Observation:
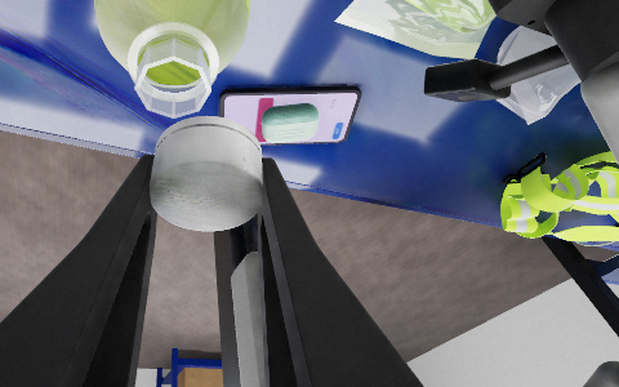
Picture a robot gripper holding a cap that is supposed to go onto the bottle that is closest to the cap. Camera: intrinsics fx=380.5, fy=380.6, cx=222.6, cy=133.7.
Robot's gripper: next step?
Tilt the cap's tail end 4.5° to the right, pivoting on its leading end. Move the cap 10.5 mm to the left and 6.3 mm nearer to the camera. Then push it straight on.
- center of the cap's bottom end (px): [208, 156]
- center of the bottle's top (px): [173, 89]
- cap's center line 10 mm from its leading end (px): [207, 183]
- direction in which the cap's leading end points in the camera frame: [0.00, -0.68, 0.73]
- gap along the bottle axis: 24.3 mm
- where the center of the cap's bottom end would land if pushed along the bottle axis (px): [205, 104]
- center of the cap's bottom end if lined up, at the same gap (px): [171, 141]
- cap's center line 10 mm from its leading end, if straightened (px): [210, 183]
